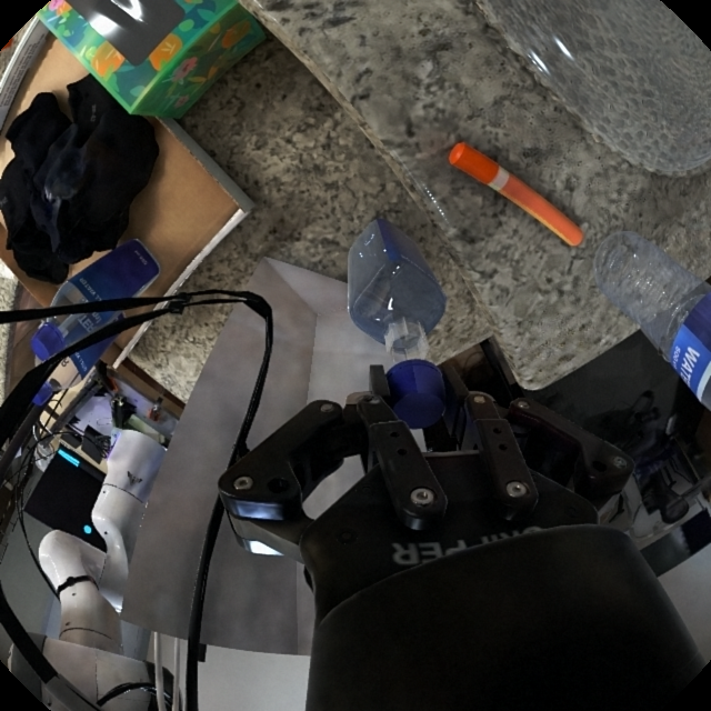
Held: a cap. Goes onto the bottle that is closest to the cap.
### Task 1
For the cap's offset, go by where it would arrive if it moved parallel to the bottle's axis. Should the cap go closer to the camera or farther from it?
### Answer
Farther

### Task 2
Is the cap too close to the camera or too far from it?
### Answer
Too close

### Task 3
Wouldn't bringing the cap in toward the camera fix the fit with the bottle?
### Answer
No

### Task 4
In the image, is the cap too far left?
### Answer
Yes

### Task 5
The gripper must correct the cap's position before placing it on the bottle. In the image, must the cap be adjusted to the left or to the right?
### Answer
To the right

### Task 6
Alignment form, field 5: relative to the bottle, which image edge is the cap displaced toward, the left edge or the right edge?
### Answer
Left edge
